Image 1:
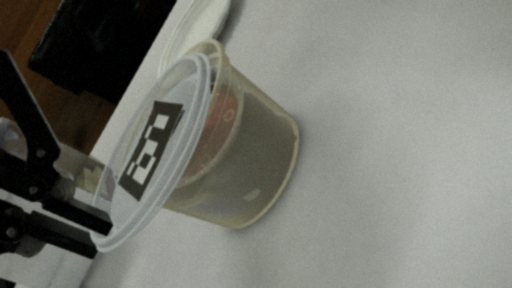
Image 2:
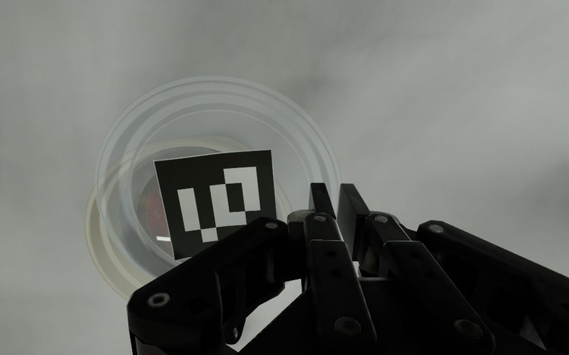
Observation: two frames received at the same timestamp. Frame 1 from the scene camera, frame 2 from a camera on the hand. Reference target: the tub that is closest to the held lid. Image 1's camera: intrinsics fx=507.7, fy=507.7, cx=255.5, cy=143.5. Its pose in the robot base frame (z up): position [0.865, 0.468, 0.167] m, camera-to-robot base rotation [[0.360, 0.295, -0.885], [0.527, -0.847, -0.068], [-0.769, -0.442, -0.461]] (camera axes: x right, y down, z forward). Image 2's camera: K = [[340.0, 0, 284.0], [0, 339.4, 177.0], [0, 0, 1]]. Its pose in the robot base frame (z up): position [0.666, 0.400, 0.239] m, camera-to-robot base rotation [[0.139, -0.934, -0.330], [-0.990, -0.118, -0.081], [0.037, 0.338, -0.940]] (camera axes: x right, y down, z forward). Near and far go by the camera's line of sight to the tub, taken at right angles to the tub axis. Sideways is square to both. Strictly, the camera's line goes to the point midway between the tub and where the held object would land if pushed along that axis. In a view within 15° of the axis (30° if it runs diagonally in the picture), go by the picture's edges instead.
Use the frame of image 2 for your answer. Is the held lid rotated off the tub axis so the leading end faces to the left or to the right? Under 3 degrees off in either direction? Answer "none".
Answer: none
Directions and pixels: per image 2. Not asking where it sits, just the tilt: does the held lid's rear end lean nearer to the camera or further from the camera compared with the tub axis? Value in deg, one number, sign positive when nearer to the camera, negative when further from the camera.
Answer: -1
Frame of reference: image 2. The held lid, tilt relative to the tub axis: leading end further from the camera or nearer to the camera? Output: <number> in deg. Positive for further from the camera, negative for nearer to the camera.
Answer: -1
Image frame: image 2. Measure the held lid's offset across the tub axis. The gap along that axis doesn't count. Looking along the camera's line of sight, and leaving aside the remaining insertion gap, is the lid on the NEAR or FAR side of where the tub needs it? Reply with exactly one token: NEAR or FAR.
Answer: NEAR
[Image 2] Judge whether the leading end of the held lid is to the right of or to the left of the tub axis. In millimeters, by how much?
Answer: 6.3 mm right
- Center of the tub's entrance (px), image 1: (164, 119)
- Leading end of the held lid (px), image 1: (158, 153)
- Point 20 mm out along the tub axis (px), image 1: (136, 103)
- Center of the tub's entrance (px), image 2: (192, 241)
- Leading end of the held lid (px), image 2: (222, 196)
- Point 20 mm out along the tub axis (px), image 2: (183, 262)
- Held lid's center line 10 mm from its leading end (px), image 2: (220, 204)
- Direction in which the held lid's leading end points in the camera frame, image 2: [-0.04, -0.36, 0.93]
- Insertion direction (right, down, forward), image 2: [-0.04, -0.34, 0.94]
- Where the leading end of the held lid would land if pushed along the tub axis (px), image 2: (223, 194)
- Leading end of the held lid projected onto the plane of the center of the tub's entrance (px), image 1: (162, 155)
